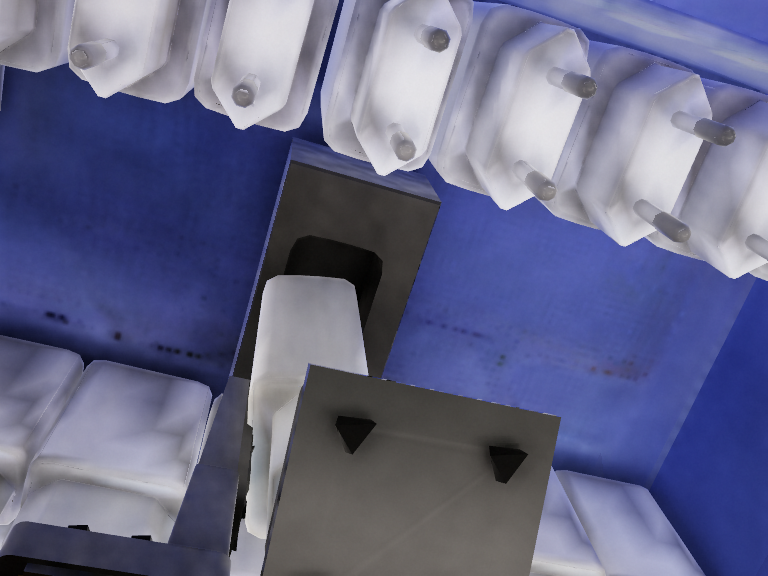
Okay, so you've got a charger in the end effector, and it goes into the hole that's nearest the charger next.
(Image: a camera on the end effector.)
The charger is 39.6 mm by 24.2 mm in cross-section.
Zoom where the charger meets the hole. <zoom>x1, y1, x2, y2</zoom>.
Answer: <zoom>140, 190, 520, 570</zoom>
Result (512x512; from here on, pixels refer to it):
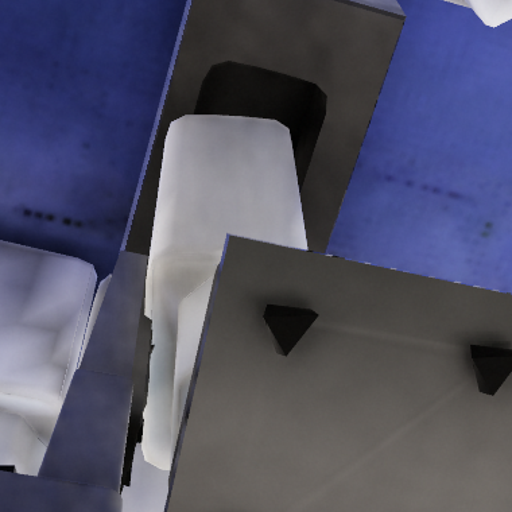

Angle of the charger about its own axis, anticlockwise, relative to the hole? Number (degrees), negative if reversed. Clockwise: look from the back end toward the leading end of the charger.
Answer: 12

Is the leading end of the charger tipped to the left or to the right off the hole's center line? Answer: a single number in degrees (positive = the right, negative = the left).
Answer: 0

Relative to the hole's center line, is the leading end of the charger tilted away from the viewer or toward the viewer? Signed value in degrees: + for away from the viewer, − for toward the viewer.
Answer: -1

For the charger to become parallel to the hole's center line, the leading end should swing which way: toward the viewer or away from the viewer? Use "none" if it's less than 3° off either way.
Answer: none

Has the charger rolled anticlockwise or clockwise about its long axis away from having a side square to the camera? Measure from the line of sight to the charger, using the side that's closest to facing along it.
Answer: Clockwise

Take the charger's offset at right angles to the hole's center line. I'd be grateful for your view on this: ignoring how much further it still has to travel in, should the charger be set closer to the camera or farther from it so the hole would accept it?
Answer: closer

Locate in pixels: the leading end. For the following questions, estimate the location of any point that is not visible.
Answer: [224, 206]

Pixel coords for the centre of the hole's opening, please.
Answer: [244, 164]

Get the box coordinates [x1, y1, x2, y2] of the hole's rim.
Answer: [158, 54, 334, 264]

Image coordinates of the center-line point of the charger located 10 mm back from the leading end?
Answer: [224, 230]

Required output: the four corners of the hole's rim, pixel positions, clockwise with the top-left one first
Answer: [210, 54], [334, 87], [276, 264], [158, 237]

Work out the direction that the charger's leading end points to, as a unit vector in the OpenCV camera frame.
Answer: [-0.09, -0.38, 0.92]

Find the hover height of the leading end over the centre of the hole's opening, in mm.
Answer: 3

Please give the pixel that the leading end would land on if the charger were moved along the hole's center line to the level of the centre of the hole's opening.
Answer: [224, 200]

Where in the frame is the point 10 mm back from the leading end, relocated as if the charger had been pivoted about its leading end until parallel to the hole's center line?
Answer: [224, 229]
